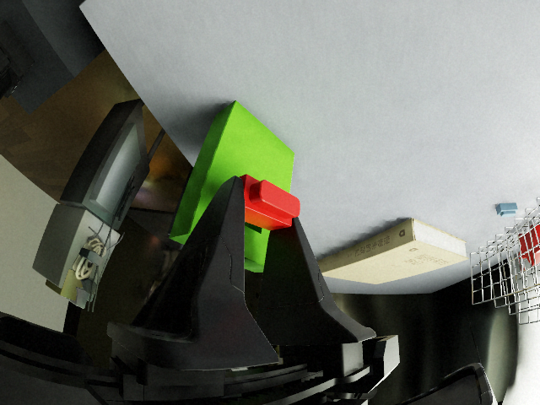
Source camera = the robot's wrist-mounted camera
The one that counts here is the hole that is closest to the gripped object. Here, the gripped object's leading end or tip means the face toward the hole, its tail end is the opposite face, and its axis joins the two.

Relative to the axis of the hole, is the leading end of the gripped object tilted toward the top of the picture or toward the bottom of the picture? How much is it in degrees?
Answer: up, 1°
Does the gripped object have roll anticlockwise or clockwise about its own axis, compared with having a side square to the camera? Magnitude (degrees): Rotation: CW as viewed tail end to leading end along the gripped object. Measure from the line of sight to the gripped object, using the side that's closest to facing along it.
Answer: clockwise, 30°
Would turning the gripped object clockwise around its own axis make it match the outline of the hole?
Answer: yes
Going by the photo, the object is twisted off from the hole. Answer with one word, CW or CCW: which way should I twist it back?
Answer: CW
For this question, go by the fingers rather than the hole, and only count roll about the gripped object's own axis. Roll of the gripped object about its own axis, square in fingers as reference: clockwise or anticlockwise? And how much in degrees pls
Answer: anticlockwise, 3°
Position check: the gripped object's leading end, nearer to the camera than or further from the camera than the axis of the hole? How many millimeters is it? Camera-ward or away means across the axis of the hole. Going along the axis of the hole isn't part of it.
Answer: nearer, 8.8 mm
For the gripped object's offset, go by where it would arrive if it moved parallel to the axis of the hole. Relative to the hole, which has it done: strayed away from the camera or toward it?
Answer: toward
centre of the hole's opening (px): (242, 209)
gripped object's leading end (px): (248, 208)
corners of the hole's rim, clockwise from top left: (223, 182), (265, 209), (261, 234), (215, 209)
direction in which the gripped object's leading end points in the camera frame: [-0.73, 0.20, 0.65]
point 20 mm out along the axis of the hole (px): (269, 202)
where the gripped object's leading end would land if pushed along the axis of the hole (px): (231, 213)
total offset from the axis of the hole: 8.8 mm
